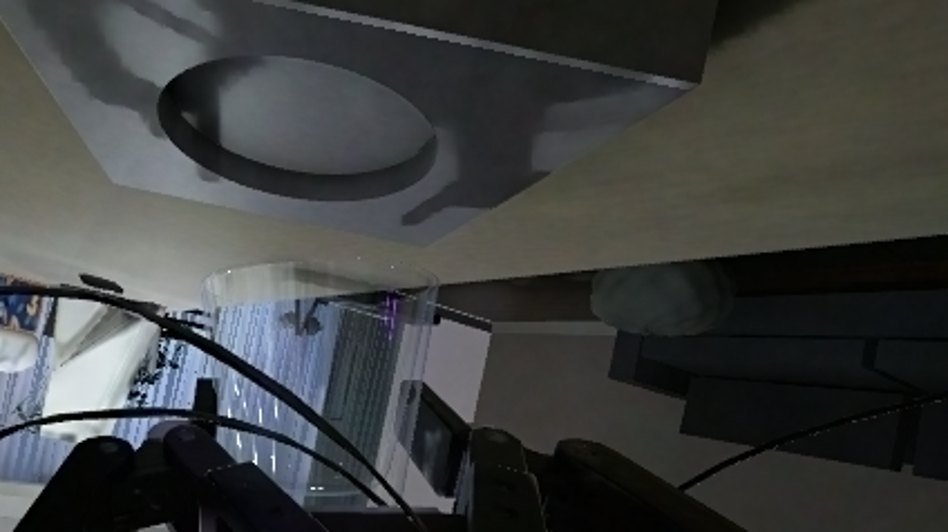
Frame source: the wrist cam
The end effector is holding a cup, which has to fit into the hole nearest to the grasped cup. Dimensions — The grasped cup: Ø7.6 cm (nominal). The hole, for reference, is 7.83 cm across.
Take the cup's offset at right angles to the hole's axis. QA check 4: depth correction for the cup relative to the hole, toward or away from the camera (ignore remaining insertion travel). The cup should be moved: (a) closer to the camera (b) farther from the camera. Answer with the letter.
a

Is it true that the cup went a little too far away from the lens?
Yes

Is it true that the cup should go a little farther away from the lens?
No

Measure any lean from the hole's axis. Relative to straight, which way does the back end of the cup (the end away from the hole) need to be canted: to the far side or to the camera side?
Far side

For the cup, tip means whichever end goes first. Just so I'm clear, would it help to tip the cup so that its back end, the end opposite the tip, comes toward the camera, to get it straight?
No

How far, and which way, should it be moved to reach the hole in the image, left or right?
15.6 mm left

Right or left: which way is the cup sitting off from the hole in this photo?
right

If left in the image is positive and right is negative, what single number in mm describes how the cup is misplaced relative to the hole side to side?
-15.6 mm

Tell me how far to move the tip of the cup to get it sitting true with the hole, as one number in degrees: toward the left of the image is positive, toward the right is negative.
-11°
